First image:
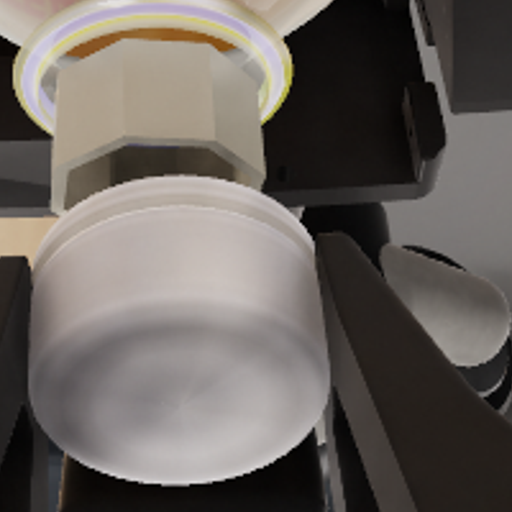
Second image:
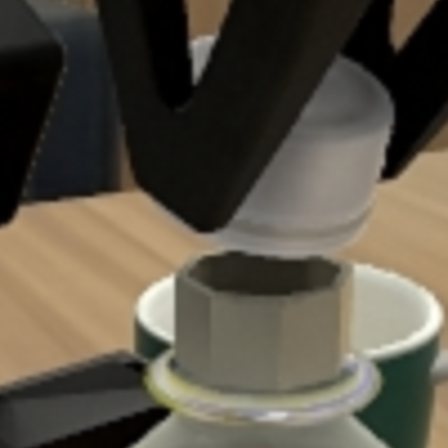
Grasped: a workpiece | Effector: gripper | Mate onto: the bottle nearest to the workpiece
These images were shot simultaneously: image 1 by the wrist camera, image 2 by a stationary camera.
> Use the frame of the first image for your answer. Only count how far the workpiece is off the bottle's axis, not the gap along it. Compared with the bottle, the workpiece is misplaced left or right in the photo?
Right
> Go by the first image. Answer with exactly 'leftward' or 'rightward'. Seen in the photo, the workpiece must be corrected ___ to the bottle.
leftward
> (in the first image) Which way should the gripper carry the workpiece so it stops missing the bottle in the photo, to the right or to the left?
It should carry it to the left.
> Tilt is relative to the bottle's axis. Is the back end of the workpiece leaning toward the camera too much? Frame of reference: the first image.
Yes
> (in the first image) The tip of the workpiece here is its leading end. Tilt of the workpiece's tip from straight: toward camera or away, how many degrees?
Away, 18°
